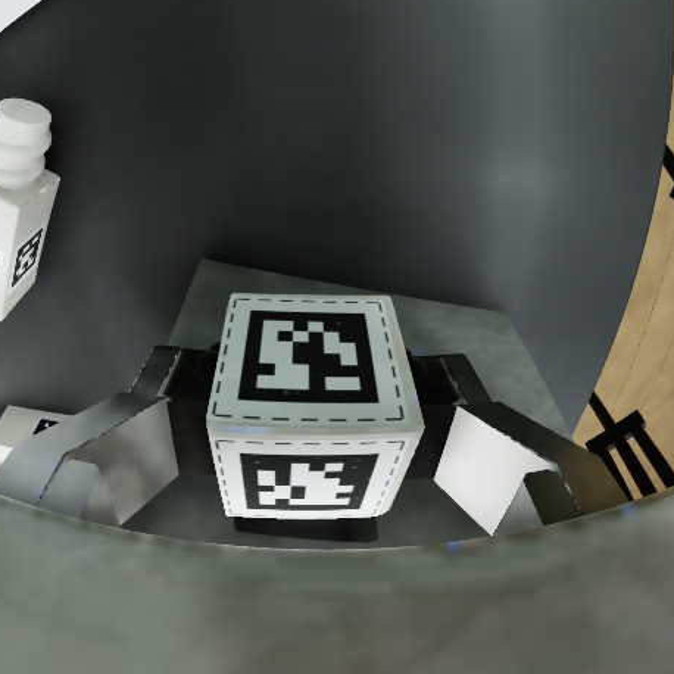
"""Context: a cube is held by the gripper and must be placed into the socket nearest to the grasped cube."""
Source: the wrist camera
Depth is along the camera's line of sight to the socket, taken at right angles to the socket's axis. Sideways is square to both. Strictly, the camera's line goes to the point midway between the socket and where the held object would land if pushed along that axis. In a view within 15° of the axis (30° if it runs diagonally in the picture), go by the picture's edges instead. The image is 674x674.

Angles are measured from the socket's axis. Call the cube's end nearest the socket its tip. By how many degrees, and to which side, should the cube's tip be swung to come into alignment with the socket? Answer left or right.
9 degrees, left
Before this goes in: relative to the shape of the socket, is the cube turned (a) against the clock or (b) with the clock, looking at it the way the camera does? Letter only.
a
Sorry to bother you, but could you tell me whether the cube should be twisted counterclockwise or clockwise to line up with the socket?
Clockwise
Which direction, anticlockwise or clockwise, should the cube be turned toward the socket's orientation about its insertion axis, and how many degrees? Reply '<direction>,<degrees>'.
clockwise,2
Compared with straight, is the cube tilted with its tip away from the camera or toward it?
It's tilted with its tip away from the camera.
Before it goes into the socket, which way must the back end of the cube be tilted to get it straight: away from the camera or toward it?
The back end must be tilted 6° away from the camera.
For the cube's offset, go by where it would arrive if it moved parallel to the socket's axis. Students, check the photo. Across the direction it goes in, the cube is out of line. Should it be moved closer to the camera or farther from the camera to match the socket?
Farther
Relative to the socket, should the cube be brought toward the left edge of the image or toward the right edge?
It should be brought toward the right edge.
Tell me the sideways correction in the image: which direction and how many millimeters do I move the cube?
Right, 2.8 mm
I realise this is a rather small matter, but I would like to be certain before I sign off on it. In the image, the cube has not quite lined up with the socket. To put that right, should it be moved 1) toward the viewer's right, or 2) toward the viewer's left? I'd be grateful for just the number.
1
